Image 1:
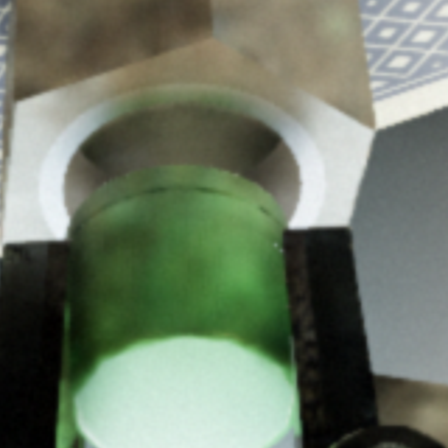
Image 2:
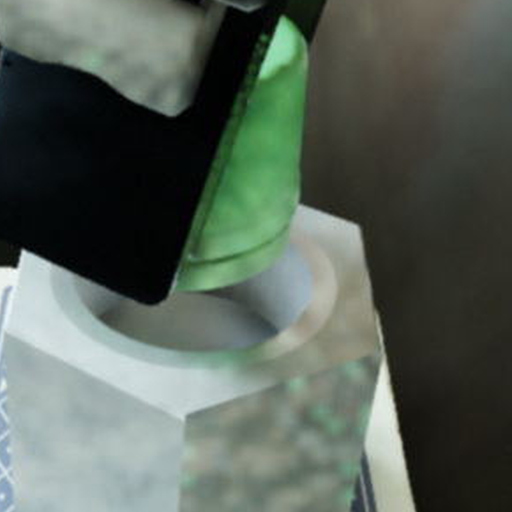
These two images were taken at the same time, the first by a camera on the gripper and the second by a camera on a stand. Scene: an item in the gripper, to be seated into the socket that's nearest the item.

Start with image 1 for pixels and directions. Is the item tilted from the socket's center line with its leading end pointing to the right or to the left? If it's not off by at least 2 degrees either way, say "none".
none
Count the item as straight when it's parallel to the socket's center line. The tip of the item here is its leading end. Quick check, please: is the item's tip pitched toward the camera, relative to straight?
Yes
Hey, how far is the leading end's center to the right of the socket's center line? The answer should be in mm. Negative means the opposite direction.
-0.7
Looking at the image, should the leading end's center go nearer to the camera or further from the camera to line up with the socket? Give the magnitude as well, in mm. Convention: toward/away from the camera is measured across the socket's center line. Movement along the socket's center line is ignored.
2.4 mm nearer
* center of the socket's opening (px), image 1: [182, 190]
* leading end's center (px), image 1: [177, 242]
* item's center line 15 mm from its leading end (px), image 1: [182, 348]
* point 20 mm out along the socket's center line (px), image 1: [188, 325]
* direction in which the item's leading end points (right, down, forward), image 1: [-0.02, -0.76, 0.65]
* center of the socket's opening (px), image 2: [190, 272]
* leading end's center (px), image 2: [175, 223]
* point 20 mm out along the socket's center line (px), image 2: [201, 118]
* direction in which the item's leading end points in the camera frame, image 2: [0.07, 0.81, 0.58]
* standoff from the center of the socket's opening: 5.6 mm
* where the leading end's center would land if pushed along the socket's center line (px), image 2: [173, 263]
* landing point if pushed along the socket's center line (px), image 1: [176, 206]
